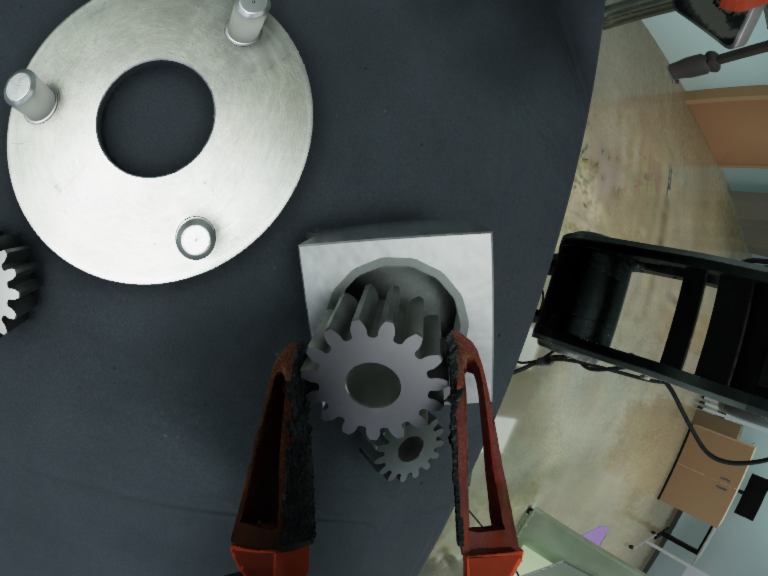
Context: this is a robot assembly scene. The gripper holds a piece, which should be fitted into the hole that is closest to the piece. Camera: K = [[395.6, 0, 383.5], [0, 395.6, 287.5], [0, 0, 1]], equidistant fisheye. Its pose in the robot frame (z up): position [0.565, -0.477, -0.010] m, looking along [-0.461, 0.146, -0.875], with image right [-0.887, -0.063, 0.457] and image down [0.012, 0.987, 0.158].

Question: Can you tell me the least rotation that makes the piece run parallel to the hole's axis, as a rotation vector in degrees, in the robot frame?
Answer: [6, -1, -3]
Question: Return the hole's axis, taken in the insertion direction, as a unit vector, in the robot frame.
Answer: [-0.52, -0.12, -0.85]
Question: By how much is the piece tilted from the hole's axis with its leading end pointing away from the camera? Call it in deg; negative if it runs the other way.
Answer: -6.5
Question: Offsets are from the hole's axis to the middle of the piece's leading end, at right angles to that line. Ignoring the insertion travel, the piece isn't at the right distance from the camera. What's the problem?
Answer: It's too far from the camera.
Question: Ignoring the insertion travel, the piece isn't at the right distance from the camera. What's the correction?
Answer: Bring it closer to the camera.
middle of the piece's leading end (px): [382, 342]
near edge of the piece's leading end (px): [391, 284]
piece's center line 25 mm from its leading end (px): [372, 385]
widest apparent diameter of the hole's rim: 127 px
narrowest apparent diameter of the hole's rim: 118 px
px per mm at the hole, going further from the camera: 2.7
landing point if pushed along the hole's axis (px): [383, 337]
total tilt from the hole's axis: 6.5 degrees
